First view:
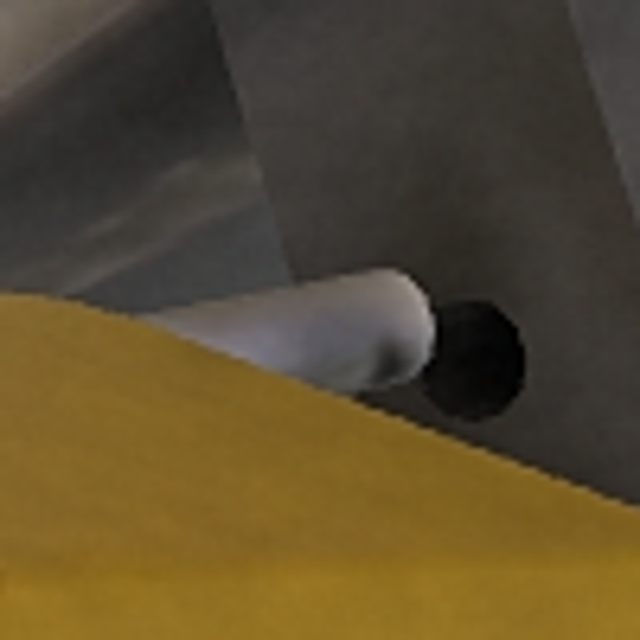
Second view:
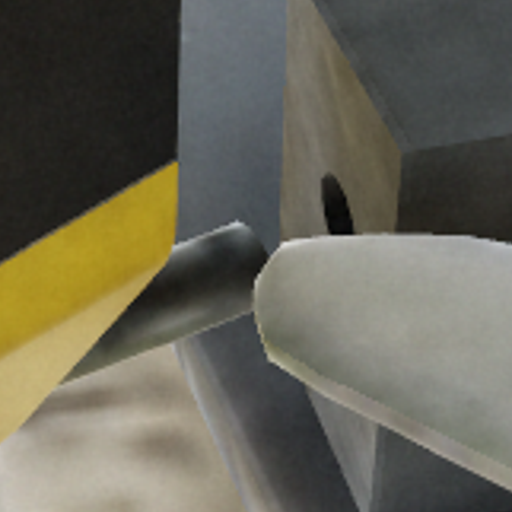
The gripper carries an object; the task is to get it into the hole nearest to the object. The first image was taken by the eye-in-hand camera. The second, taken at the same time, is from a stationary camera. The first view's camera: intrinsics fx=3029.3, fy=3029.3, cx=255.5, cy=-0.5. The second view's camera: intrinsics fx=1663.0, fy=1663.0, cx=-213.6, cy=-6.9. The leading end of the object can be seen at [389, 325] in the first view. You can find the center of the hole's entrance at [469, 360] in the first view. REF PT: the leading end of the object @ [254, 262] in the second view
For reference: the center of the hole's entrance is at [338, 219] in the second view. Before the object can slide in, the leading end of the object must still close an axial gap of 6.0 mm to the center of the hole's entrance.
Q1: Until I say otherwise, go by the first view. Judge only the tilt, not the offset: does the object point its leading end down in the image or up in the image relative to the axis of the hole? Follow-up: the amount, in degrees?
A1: 0°
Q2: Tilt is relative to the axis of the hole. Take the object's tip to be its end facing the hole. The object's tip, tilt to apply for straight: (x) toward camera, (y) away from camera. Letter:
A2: y
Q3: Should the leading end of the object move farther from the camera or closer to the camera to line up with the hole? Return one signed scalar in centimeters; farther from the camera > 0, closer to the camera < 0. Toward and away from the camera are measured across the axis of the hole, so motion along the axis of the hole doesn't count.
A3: -0.05
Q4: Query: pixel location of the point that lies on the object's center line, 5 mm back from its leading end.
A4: [317, 341]
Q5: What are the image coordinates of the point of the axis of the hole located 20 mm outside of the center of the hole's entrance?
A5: [252, 411]
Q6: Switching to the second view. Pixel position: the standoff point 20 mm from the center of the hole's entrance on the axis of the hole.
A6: [56, 265]
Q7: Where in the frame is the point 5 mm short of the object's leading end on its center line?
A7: [191, 286]
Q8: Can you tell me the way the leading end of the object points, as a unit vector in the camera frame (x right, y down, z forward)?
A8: [0.93, -0.32, 0.17]
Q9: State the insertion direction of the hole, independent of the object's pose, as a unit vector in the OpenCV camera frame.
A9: [0.99, -0.17, -0.02]
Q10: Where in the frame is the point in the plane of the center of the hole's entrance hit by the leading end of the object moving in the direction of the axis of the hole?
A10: [338, 248]
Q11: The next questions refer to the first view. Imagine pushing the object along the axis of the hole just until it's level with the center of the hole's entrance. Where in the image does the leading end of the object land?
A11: [450, 313]
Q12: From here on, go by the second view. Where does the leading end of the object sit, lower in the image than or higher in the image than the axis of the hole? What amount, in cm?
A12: Lower, 0.20 cm
